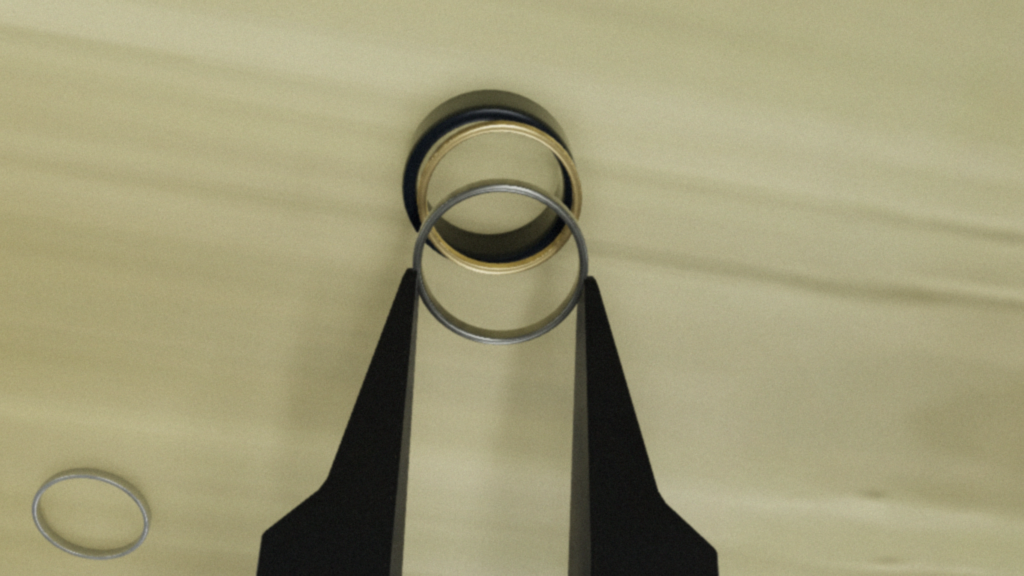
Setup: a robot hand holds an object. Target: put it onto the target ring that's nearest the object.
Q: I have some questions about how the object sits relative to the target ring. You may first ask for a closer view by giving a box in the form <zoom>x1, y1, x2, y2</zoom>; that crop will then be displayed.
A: <zoom>330, 0, 700, 370</zoom>
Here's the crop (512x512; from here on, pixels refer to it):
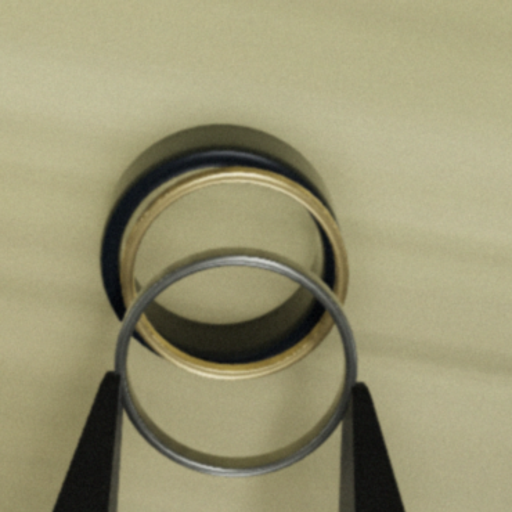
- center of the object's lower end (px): [236, 359]
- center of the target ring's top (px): [235, 281]
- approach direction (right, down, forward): [-0.03, -0.49, 0.87]
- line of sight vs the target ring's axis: 24°
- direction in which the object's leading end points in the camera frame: [-0.01, -0.42, 0.91]
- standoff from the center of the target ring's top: 10.5 mm
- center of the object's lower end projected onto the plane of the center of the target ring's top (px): [233, 308]

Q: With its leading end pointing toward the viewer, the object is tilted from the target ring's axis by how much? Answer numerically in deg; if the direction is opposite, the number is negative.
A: -5

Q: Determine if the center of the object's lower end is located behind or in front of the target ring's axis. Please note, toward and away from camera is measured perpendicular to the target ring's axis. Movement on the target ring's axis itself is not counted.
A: behind

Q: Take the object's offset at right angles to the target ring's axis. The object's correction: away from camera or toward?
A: Toward the camera.

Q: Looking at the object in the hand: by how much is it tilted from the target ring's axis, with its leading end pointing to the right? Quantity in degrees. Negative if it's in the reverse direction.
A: 1

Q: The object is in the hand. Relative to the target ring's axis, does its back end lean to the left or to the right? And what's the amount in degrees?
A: left, 1°
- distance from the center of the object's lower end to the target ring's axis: 2.8 mm
